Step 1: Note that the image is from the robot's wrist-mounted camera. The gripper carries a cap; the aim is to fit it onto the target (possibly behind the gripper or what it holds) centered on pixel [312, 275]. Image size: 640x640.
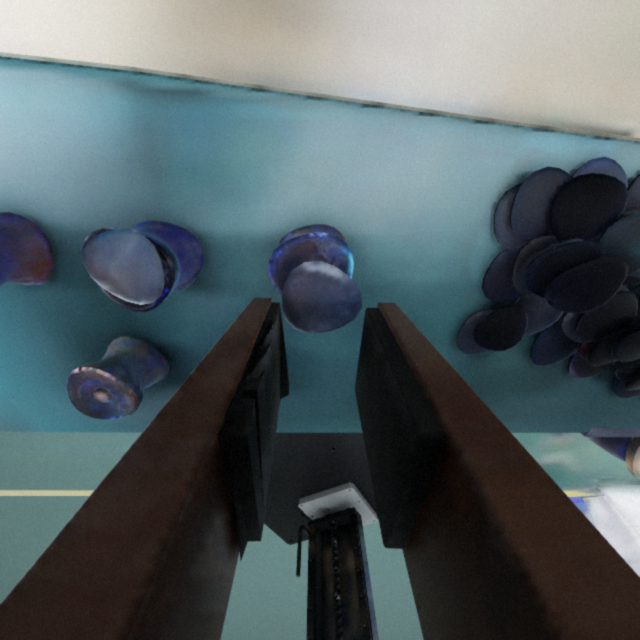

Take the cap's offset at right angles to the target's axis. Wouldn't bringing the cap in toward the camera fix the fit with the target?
Yes
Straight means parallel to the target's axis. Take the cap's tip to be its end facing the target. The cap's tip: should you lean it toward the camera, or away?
away
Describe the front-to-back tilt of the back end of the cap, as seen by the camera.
Leaning away from the camera
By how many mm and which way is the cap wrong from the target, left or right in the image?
2 mm right
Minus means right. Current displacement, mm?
-2 mm
